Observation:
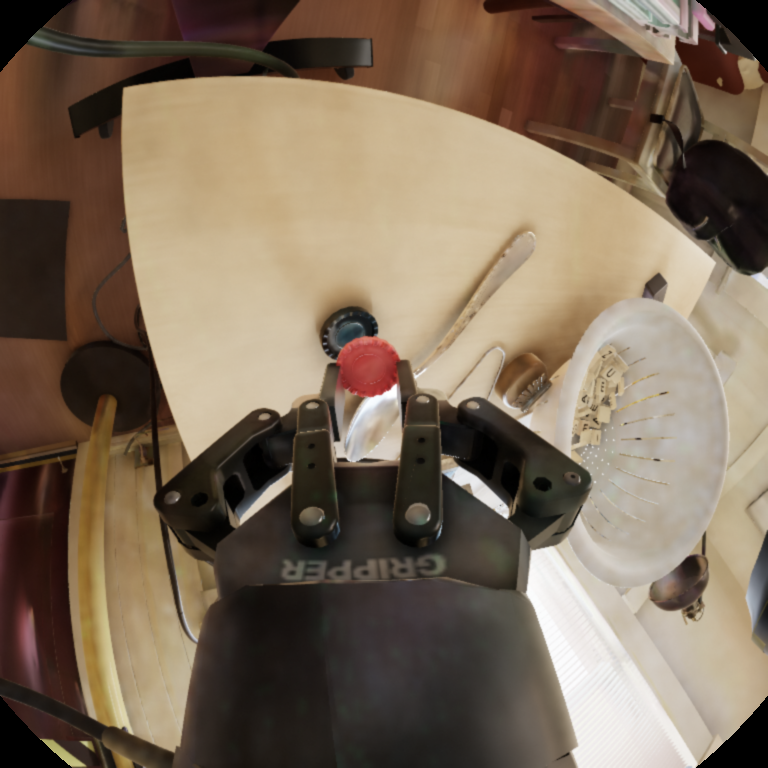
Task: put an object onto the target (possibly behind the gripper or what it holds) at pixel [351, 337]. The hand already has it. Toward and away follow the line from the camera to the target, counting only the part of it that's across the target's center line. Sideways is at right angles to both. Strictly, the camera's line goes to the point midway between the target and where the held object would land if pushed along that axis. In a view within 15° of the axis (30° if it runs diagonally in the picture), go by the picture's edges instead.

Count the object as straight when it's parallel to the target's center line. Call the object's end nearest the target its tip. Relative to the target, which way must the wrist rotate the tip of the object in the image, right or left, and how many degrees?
Left, 13 degrees

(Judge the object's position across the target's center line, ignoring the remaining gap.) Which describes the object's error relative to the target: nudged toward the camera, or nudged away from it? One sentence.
It's nudged away from the camera.

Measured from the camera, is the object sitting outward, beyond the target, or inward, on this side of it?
Outward

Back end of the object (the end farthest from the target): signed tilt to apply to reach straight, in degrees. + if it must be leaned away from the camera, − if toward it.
24°
